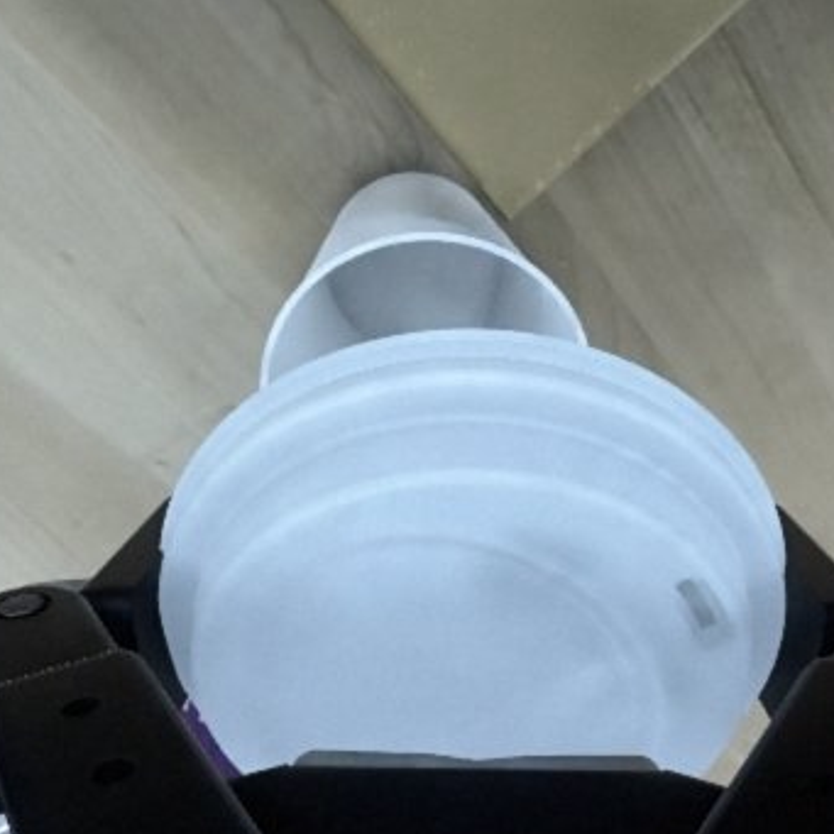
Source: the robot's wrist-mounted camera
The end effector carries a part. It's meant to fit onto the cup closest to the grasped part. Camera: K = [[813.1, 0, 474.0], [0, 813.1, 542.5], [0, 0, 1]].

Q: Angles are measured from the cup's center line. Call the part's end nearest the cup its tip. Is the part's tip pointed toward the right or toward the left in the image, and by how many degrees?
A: Toward the right, 6°

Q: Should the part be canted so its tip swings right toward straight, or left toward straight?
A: Left

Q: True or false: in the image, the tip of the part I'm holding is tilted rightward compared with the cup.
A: True

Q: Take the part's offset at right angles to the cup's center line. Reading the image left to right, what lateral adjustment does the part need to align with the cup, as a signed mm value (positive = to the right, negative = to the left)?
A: -2.9 mm

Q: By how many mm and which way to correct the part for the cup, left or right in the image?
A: 2.9 mm left

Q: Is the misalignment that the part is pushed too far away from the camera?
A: No
